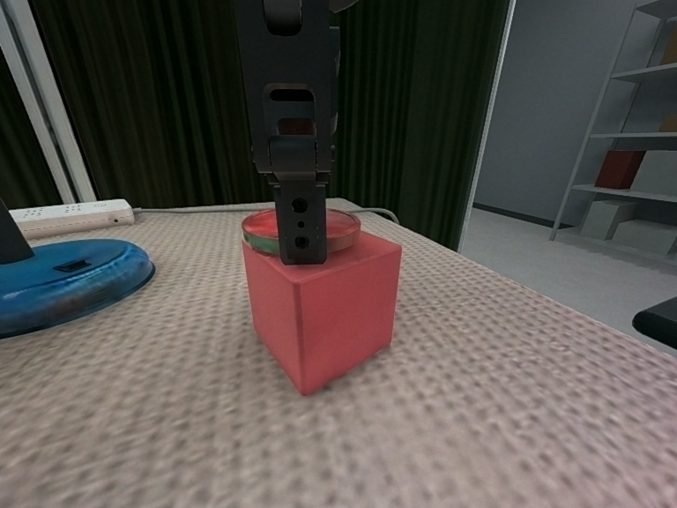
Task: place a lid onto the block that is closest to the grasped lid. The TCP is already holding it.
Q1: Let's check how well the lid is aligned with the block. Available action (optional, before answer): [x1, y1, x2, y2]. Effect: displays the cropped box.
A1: [140, 60, 510, 430]
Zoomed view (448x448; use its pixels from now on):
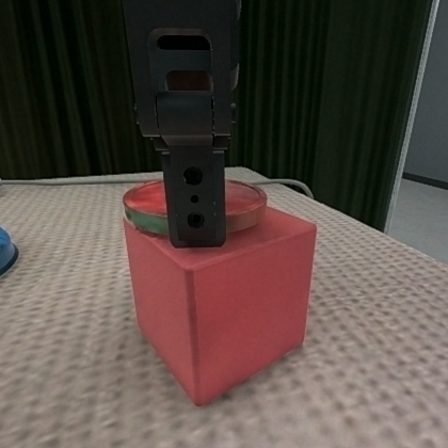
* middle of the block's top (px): (216, 218)
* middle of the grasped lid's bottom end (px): (197, 209)
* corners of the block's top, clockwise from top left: (118, 214), (232, 191), (321, 223), (186, 268)
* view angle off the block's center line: 70 degrees
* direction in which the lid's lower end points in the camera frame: [-0.03, 0.92, 0.39]
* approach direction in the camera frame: [-0.01, 0.92, 0.39]
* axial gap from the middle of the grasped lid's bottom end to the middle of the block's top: 2.3 mm
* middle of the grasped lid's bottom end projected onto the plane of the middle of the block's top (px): (197, 213)
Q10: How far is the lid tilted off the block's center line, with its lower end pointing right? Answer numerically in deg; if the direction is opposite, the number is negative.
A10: -1
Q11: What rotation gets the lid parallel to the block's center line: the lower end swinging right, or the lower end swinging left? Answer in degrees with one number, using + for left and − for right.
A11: -1
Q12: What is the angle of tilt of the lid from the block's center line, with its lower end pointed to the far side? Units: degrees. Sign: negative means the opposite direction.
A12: 0
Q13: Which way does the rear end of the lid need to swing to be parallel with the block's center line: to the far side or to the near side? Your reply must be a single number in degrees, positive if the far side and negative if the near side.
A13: 0
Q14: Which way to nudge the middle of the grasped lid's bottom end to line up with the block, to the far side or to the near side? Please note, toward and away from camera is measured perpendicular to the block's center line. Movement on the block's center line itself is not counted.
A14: near side
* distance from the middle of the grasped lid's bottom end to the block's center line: 12.8 mm
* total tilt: 1 degree
